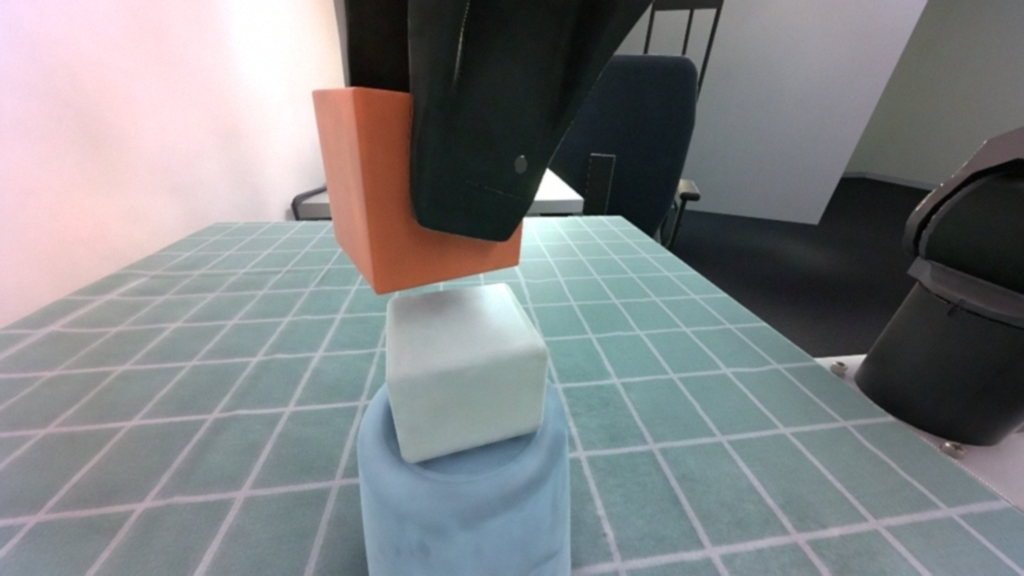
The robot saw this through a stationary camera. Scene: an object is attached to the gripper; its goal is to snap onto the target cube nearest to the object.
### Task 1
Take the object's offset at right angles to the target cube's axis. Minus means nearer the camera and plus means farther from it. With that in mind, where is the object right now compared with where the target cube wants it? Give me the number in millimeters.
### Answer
+15.0 mm

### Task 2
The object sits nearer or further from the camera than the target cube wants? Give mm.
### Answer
Further, 15.0 mm.

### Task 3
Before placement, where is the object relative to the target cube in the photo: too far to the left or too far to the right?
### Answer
It's too far to the left.

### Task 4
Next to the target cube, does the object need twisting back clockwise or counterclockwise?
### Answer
clockwise

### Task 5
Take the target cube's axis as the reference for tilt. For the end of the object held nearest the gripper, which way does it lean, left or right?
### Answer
right

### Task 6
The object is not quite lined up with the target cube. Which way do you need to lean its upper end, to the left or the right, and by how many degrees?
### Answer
To the left, 3.8°

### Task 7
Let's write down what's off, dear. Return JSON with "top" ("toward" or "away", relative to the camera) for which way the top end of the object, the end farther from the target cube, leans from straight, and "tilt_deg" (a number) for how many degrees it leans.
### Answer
{"top": "away", "tilt_deg": 2.4}

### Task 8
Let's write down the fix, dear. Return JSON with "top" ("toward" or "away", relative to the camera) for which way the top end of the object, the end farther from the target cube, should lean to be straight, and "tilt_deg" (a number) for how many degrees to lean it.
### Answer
{"top": "toward", "tilt_deg": 2.4}
